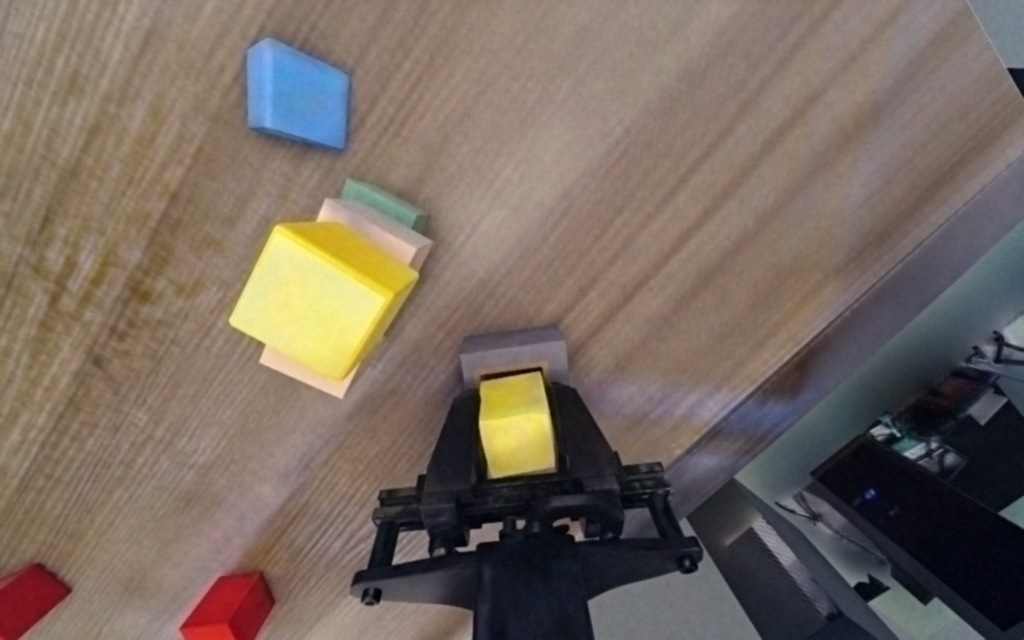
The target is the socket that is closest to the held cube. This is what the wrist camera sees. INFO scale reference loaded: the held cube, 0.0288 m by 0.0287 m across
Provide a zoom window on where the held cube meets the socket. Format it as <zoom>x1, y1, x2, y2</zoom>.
<zoom>450, 330, 580, 460</zoom>
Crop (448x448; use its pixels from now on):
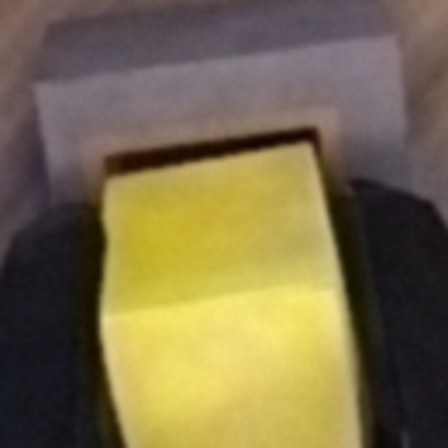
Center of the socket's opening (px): (224, 235)
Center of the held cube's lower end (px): (226, 244)
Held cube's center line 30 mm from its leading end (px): (238, 396)
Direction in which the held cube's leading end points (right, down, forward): [-0.04, -0.37, 0.93]
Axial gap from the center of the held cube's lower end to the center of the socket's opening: 1.2 mm
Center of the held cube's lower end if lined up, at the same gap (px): (224, 240)
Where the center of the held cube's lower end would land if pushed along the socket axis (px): (225, 239)

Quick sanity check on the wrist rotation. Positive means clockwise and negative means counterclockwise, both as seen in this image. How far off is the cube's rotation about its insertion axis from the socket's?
-3°

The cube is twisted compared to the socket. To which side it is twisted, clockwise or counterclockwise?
Counterclockwise
